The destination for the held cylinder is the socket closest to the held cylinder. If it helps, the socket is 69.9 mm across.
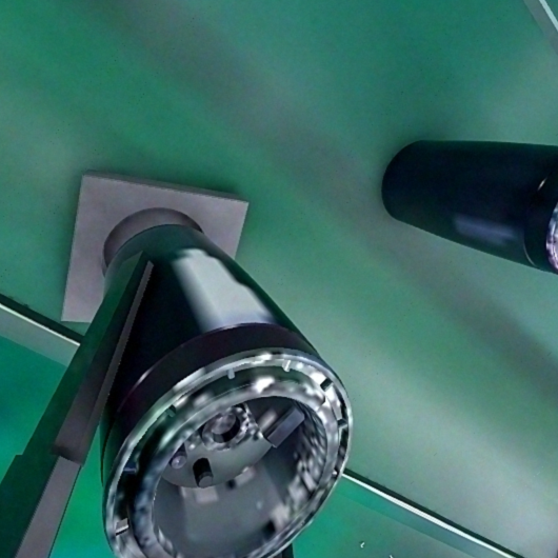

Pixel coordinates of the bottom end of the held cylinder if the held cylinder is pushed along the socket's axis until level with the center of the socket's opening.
(163, 261)
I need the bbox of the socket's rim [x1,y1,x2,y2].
[101, 207, 209, 307]
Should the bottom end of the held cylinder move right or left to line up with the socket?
left
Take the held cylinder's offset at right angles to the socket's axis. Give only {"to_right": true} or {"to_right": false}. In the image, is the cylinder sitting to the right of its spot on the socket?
{"to_right": true}
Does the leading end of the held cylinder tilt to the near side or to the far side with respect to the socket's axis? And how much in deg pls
far side, 2 degrees
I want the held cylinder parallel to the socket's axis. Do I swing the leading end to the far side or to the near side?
near side
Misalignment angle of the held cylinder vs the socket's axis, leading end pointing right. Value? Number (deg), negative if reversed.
-6
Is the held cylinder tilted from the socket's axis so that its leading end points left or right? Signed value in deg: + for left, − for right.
+6
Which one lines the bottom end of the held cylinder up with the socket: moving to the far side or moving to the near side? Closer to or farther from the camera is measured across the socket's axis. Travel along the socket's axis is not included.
near side
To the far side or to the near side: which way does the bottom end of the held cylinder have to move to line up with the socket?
near side
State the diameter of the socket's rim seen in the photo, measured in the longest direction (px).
109 px
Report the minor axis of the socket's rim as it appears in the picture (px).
98 px
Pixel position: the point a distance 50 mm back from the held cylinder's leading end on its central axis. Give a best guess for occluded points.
(193, 348)
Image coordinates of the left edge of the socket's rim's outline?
(102, 271)
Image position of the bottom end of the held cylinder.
(167, 282)
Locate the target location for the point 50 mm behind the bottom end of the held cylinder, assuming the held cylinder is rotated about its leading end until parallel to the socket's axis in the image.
(181, 355)
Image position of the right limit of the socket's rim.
(209, 248)
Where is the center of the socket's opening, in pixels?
(156, 259)
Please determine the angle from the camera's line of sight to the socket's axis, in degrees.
28 degrees
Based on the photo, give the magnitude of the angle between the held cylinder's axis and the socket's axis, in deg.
6 degrees
